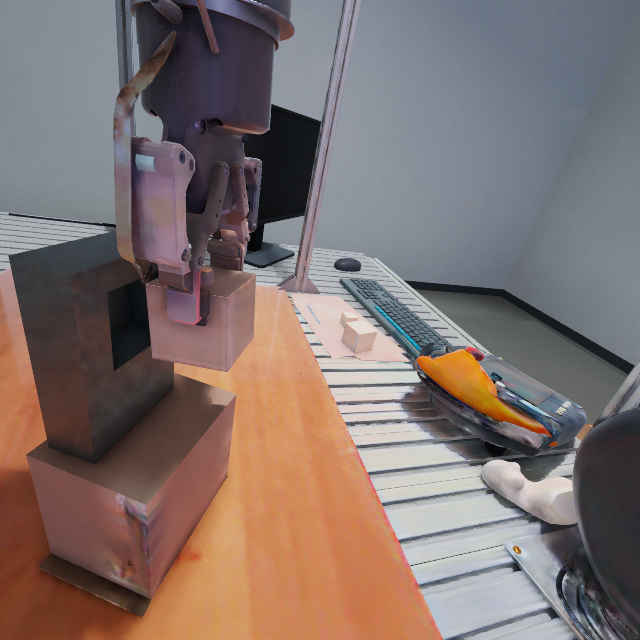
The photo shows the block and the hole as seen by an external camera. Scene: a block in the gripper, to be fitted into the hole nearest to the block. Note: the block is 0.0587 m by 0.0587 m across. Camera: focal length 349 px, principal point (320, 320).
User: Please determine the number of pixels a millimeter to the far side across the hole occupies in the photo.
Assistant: 0.8

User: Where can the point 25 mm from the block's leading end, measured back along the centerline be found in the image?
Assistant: (201, 313)

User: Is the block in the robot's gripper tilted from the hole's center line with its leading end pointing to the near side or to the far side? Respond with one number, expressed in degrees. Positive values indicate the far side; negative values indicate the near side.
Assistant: -1

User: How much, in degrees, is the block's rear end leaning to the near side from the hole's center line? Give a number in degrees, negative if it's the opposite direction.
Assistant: -1

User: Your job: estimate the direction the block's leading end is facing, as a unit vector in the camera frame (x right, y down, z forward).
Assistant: [-0.98, -0.16, 0.10]

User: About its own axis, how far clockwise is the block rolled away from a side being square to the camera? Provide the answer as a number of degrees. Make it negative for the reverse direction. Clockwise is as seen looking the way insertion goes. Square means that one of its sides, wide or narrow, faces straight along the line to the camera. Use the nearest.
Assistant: -26

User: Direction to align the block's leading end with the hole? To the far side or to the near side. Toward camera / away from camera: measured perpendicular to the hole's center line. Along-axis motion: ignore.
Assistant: Near side

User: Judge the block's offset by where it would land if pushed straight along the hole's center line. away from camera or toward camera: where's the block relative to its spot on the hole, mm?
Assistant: away from camera, 15.1 mm

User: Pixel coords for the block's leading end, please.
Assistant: (171, 308)

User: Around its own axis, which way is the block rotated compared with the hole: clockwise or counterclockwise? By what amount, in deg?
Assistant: 2° clockwise

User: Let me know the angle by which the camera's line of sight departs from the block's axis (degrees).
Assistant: 61

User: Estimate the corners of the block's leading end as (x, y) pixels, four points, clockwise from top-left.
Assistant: (144, 283), (188, 263), (190, 326), (152, 358)

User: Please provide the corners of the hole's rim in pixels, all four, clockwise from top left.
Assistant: (107, 292), (167, 266), (167, 333), (113, 371)

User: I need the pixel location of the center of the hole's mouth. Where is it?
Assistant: (141, 316)

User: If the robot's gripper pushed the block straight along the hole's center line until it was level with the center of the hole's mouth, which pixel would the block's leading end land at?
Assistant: (158, 304)

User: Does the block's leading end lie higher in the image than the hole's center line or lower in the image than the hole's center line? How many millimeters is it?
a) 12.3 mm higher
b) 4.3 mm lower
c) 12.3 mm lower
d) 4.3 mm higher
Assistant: a

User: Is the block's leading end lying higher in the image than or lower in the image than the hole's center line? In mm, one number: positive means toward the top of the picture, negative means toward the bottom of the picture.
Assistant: 12.3

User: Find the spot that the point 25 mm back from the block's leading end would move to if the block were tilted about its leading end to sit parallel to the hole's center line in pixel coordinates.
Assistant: (200, 316)

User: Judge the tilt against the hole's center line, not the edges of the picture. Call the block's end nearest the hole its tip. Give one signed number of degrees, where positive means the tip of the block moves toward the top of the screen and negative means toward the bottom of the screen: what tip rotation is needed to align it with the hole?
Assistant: 7

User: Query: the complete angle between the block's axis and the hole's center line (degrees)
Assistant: 7
